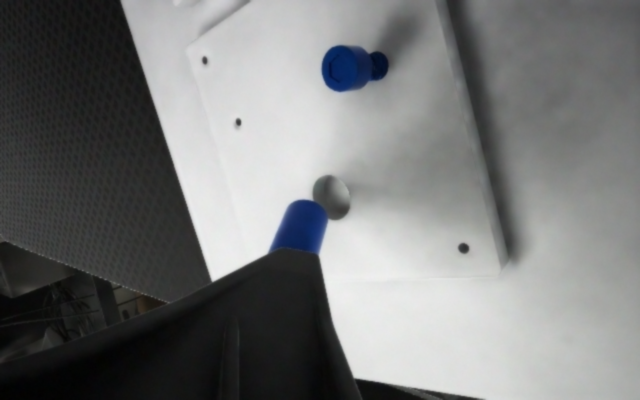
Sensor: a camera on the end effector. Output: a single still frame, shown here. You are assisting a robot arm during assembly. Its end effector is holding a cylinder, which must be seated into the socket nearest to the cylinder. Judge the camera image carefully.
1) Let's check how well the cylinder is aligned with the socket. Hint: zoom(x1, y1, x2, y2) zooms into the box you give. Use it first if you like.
zoom(220, 110, 370, 260)
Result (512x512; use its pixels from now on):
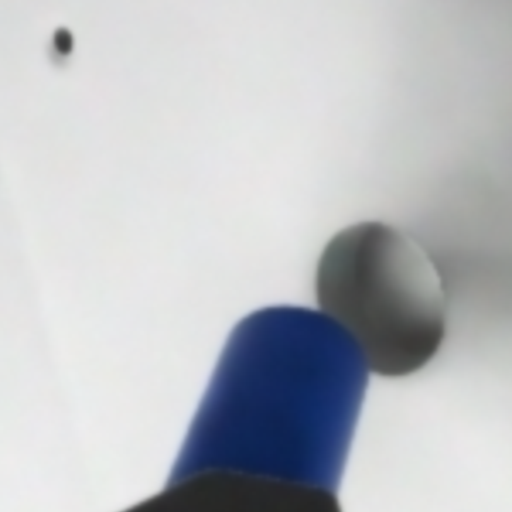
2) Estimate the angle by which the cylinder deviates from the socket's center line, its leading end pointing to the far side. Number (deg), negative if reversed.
16
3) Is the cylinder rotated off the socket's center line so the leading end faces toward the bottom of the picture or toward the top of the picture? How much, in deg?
up, 26 deg
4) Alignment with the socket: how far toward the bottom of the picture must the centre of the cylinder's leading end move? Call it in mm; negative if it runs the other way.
-2.8
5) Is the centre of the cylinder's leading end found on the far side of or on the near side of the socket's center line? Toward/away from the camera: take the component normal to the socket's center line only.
far side
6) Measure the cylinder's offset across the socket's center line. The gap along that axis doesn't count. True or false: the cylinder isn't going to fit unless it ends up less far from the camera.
True
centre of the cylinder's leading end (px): [296, 365]
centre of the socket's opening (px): [378, 299]
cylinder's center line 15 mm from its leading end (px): [265, 454]
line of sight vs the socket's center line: 40 deg
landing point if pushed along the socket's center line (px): [348, 340]
